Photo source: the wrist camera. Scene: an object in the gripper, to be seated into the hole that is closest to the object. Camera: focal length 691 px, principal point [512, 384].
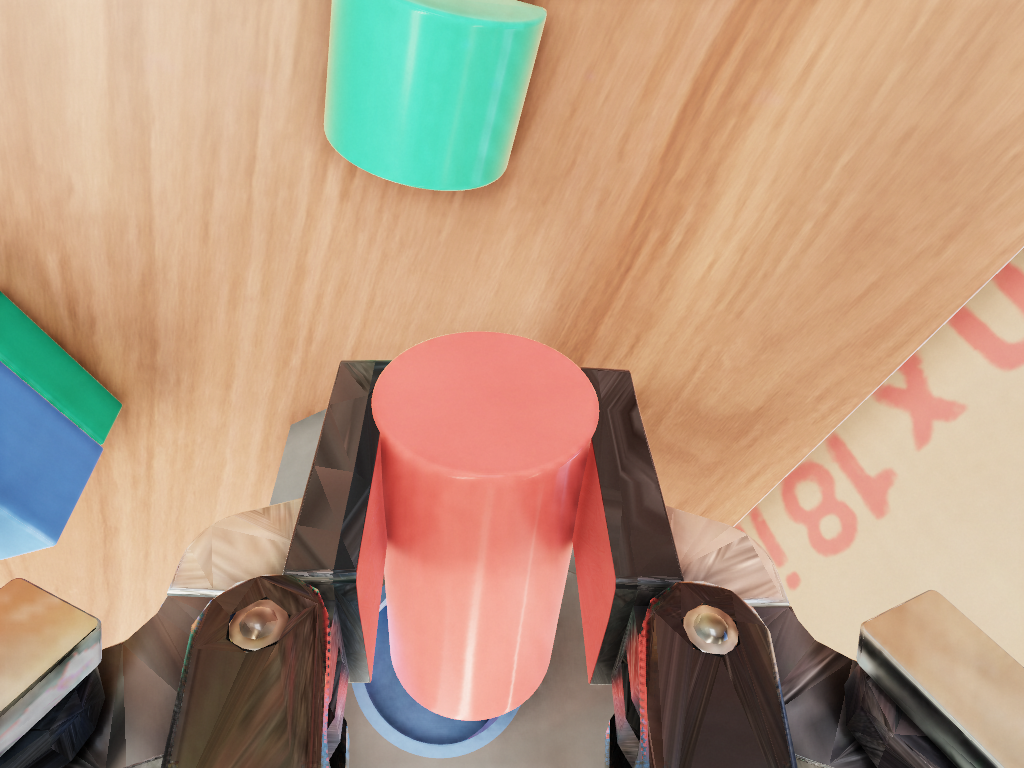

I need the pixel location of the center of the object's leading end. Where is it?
[471, 641]
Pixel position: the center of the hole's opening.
[443, 654]
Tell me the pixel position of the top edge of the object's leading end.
[472, 574]
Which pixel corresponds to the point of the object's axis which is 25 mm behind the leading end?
[476, 560]
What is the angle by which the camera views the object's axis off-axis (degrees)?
30
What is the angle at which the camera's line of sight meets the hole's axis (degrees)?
14
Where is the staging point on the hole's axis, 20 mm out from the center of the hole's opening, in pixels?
[464, 633]
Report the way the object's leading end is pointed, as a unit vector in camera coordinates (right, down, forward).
[-0.07, 0.77, 0.63]
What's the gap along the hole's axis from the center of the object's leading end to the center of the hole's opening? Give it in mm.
Hard to tell when looking along the axis: probably 0 to 9 mm. A look from the side would help.
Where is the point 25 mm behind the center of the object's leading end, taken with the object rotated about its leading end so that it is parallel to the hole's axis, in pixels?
[505, 610]
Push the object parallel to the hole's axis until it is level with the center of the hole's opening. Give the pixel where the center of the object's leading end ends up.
[463, 649]
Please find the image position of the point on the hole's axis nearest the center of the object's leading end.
[450, 647]
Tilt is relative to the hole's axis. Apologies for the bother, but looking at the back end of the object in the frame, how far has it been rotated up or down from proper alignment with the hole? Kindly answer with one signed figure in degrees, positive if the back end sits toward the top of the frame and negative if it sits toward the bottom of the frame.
+19°
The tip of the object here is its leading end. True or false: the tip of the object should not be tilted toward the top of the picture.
False
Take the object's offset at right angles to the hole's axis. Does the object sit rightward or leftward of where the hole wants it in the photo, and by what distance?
Rightward, 4.0 mm
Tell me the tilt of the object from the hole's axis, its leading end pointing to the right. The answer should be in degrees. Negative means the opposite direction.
10
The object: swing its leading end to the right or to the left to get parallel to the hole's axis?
Left
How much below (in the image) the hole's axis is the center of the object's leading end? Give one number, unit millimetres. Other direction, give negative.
-1.2
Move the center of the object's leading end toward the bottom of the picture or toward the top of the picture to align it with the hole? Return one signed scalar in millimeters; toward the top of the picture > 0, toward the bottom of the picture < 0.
-1.2
